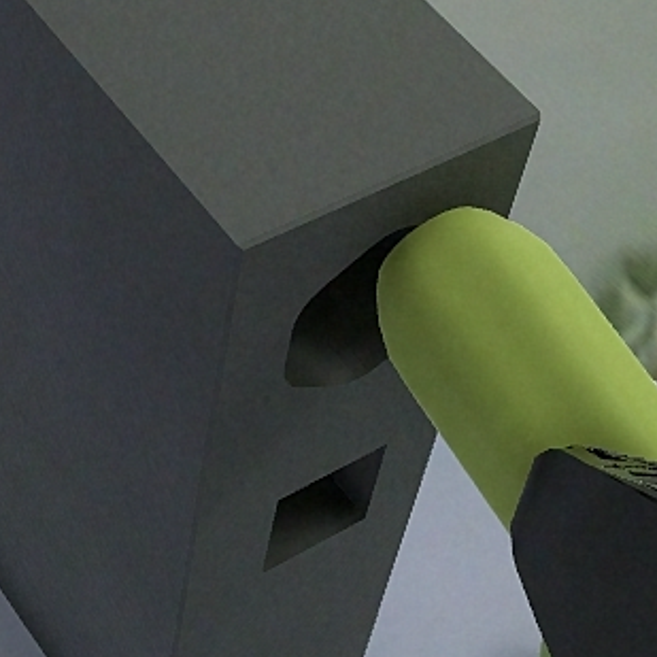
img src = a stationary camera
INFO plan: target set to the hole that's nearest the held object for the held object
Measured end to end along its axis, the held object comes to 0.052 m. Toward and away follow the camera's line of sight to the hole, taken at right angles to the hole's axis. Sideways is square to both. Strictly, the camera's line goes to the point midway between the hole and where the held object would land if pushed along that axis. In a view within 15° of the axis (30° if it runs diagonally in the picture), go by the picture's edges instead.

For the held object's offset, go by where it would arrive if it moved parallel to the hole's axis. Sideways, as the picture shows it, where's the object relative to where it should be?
Too far right

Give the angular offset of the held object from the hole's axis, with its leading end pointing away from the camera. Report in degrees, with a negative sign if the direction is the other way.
-3

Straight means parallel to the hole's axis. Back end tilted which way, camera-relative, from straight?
Away from the camera.

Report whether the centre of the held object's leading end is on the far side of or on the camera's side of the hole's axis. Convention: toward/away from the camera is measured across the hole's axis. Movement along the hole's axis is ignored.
Camera's side

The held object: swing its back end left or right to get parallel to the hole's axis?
Right

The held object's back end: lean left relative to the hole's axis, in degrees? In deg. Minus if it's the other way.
+7
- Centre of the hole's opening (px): (375, 308)
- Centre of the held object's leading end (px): (428, 246)
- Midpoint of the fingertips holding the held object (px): (589, 481)
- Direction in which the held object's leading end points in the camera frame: [-0.50, -0.77, 0.39]
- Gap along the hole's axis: 1.0 mm
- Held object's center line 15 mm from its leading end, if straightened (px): (516, 340)
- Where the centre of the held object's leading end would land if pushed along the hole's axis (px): (423, 240)
